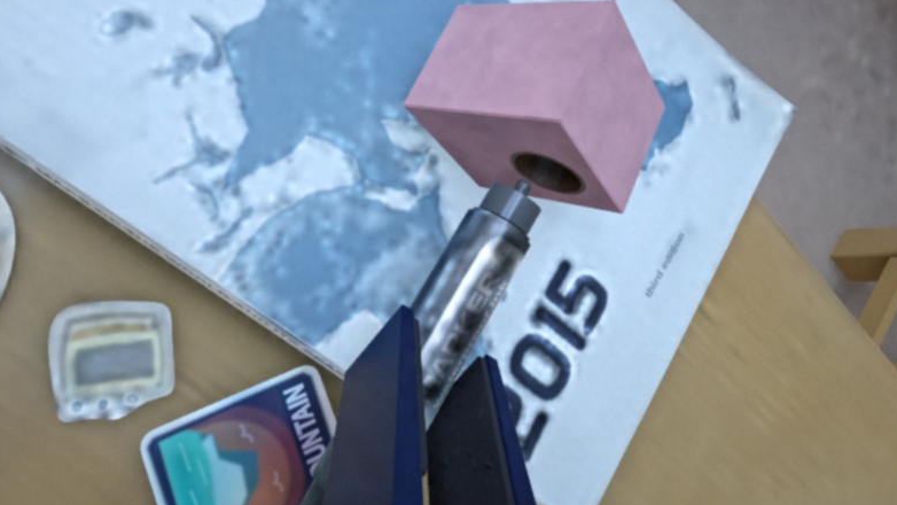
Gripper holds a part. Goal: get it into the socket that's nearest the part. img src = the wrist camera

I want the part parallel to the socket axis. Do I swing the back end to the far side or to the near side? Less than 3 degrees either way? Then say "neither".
near side

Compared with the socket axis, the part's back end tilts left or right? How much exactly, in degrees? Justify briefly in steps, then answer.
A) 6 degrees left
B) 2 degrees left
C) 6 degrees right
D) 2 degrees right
Leading end at (526, 180)
50 mm back along its center line: (437, 333)
If it were straight, that would be at (453, 340)
The difference has a component of 17.9 px left
At about 3.72 px/mm, that's 17.9 / 3.72 = 4.8 mm
Its back end leans asin(4.8 / 50) = 6° that way, so its leading end points right
=> A

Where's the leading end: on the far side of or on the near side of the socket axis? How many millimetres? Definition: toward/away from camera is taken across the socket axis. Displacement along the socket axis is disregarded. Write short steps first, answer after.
Leading end at (526, 180), socket at (547, 173)
Gap along the axis ≈ 8.0 mm
Pushed straight in, it lands at (537, 156)
Its miss has a component of 11.7 px to the near side
Scale that way ≈ 1.3 px/mm
Offset = 11.7 / 1.3 = 9.0 mm
=> 9.0 mm to the near side
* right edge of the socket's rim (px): (580, 188)
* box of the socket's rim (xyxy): [514, 154, 580, 192]
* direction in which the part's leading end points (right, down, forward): [0.51, -0.84, 0.17]
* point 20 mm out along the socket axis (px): (521, 231)
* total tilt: 10 degrees
